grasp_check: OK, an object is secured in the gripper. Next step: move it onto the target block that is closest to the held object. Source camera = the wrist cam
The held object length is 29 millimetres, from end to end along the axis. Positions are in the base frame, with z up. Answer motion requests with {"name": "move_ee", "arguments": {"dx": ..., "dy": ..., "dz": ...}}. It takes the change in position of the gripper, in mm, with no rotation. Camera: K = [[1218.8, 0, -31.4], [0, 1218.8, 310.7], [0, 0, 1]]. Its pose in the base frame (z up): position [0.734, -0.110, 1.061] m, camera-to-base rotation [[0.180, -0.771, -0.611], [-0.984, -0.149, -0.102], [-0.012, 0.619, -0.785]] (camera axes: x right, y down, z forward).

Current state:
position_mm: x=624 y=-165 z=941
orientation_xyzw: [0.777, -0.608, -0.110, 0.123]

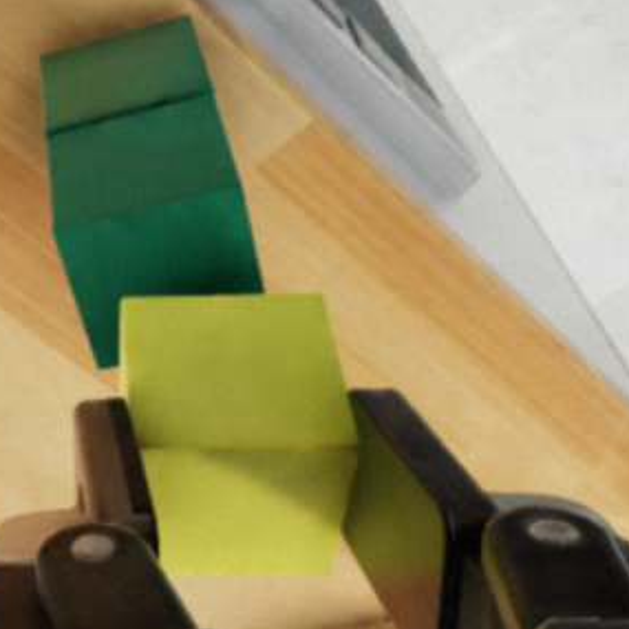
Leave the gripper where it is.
{"name": "move_ee", "arguments": {"dx": 0, "dy": 0, "dz": 0}}
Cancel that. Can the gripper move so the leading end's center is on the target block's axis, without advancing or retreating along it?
{"name": "move_ee", "arguments": {"dx": 6, "dy": 8, "dz": 0}}
